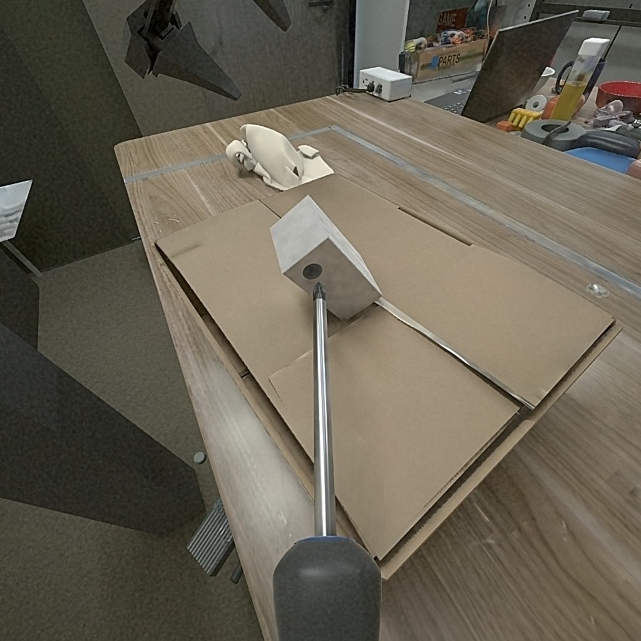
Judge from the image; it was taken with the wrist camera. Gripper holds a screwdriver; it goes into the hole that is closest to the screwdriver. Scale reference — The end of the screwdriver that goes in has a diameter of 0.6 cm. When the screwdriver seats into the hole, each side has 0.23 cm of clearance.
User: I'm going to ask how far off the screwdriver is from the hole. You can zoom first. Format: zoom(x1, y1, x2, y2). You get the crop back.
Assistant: zoom(270, 250, 370, 350)
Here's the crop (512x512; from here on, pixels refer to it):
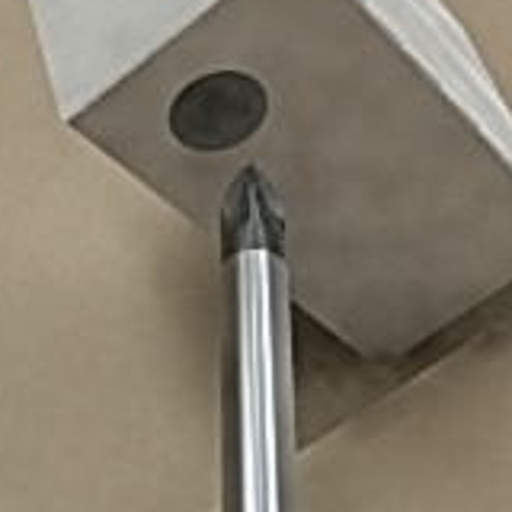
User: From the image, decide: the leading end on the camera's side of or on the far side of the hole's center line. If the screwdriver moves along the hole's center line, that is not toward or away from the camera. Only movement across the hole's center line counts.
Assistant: camera's side
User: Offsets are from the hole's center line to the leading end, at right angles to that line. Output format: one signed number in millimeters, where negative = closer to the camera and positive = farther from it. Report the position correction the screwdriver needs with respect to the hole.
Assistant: 4
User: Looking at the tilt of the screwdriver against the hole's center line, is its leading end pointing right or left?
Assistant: right
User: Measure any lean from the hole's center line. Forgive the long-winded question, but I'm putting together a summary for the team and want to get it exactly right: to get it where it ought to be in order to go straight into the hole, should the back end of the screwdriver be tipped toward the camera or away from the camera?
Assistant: Away
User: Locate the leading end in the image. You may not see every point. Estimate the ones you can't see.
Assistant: (251, 168)
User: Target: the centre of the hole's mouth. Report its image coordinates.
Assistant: (218, 112)
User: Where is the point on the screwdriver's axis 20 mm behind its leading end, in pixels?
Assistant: (255, 322)
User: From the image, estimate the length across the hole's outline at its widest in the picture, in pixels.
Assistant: 102 px
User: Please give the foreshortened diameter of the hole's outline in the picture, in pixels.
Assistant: 77 px
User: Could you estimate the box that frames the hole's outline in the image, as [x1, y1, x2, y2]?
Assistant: [168, 70, 267, 151]
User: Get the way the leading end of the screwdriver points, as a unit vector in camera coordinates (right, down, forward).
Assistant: [-0.02, -0.75, 0.66]
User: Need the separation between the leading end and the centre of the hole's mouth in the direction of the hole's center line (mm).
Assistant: 13 mm
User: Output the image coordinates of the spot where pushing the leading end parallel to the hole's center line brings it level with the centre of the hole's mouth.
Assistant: (218, 82)
